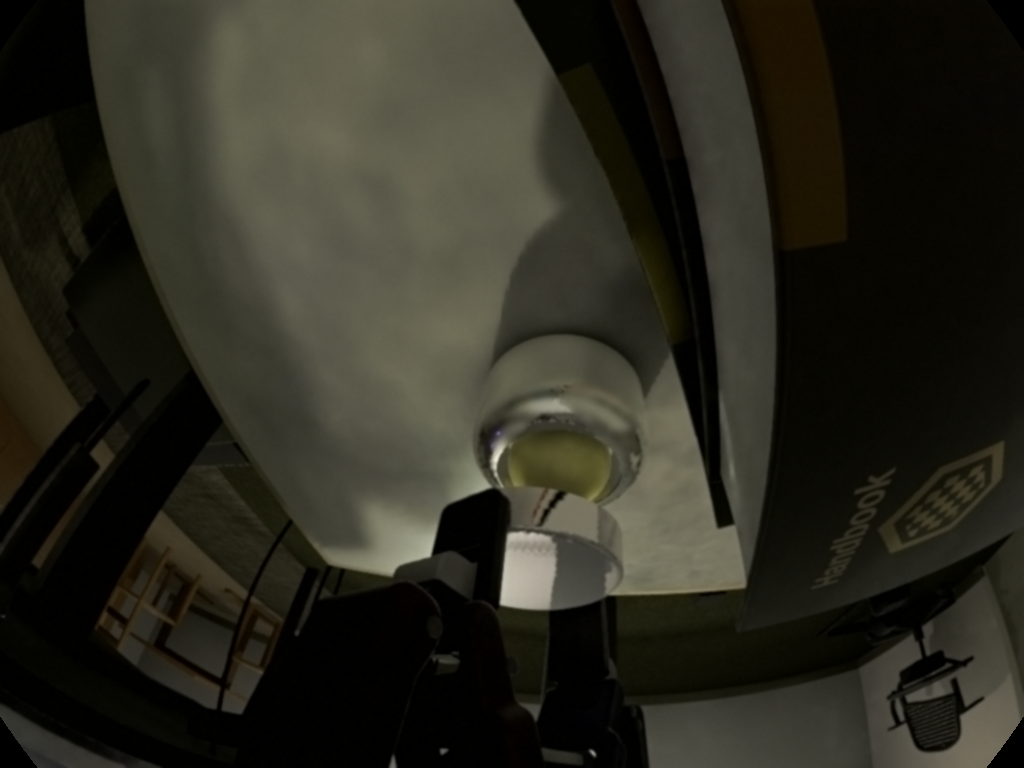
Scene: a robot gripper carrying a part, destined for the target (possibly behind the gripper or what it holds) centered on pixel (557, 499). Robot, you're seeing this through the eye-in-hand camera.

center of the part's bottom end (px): (531, 540)
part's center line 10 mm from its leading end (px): (529, 564)
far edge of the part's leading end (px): (529, 577)
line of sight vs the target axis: 54 degrees
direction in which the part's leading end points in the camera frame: [0.12, -0.62, 0.78]
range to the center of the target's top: 16.2 cm
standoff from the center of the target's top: 19.1 mm
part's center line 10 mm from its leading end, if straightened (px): (529, 564)
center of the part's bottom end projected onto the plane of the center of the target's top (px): (536, 497)
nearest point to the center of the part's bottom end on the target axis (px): (553, 542)

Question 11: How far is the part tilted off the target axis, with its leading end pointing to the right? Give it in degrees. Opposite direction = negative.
0

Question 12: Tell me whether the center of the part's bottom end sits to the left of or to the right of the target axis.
left

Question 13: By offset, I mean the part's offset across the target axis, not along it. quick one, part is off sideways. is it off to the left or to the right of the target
to the left
